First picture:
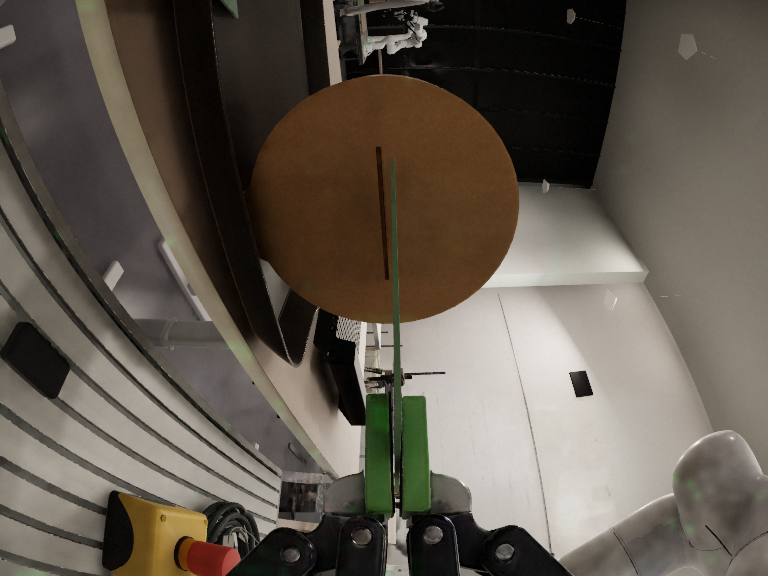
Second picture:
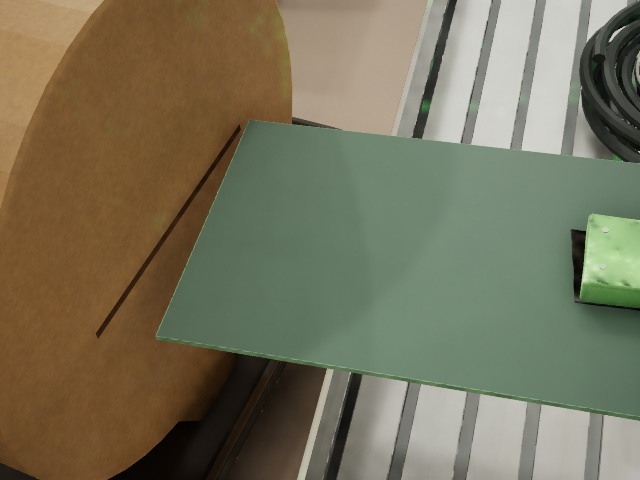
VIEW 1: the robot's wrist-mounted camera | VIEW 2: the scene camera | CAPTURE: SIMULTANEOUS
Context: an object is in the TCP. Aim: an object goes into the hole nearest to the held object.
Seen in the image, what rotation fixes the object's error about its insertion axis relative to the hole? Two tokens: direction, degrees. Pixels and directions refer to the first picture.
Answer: anticlockwise 2
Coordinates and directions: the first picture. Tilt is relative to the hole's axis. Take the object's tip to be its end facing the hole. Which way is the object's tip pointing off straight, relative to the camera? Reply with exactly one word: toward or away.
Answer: toward
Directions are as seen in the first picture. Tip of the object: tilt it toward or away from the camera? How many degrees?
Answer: Away, 10°
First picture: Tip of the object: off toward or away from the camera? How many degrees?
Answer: Toward, 10°
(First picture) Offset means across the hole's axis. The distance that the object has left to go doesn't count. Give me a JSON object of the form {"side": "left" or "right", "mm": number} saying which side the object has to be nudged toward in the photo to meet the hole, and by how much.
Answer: {"side": "left", "mm": 5.8}
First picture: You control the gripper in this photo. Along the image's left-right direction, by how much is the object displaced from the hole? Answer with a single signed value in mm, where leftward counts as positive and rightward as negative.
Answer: -5.8 mm
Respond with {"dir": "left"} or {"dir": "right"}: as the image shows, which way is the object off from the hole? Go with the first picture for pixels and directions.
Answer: {"dir": "right"}
